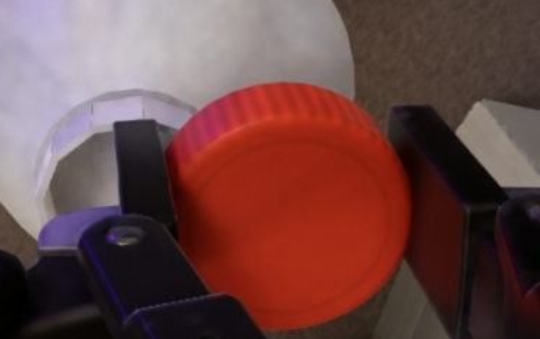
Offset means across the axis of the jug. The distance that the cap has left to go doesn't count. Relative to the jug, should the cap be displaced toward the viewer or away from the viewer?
Away from the viewer

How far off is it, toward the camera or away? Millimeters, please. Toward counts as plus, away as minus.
+2.3 mm

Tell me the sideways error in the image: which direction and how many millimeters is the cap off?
Right, 23.9 mm

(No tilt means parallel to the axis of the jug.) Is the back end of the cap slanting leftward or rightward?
It slants rightward.

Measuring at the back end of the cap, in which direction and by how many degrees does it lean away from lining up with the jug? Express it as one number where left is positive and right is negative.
-2°

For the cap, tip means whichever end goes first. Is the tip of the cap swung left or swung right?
It's swung left.
